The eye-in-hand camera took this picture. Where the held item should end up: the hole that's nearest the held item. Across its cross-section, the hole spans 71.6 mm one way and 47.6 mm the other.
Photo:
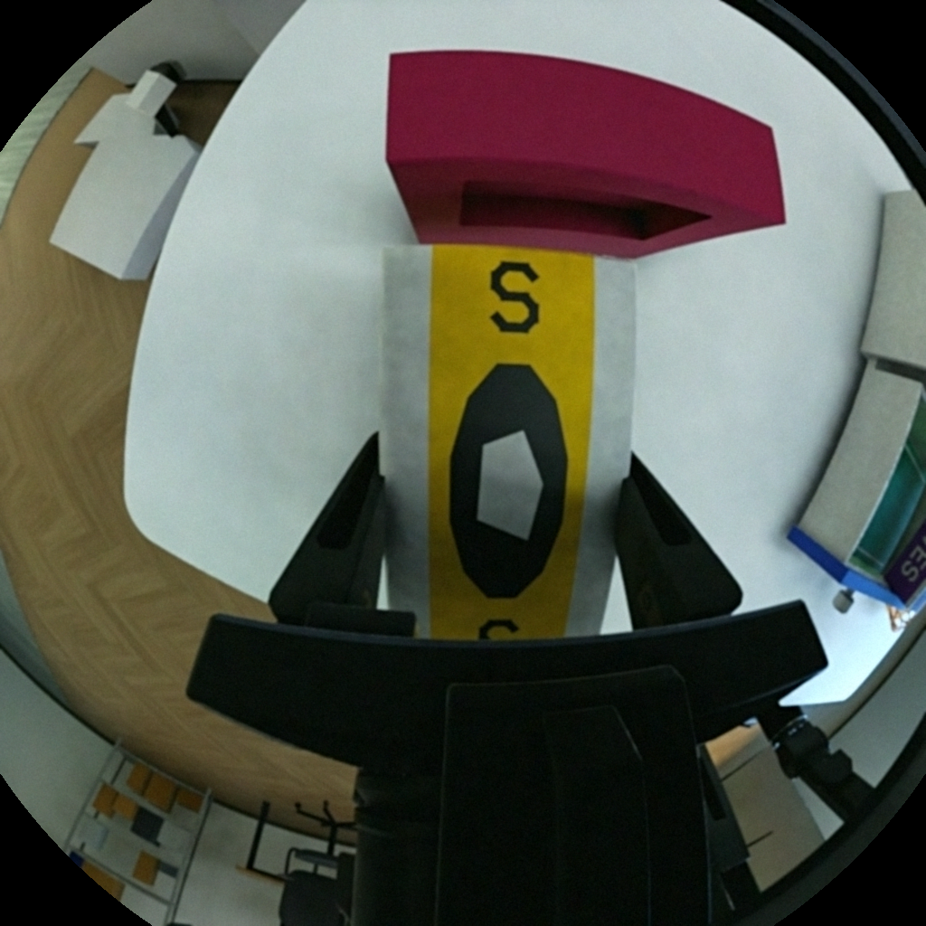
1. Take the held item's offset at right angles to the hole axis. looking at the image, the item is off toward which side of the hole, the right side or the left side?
the left side
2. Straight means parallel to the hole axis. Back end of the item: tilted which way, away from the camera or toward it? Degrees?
Toward the camera, 8°
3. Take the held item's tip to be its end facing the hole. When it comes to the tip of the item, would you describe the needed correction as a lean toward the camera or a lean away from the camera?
Toward
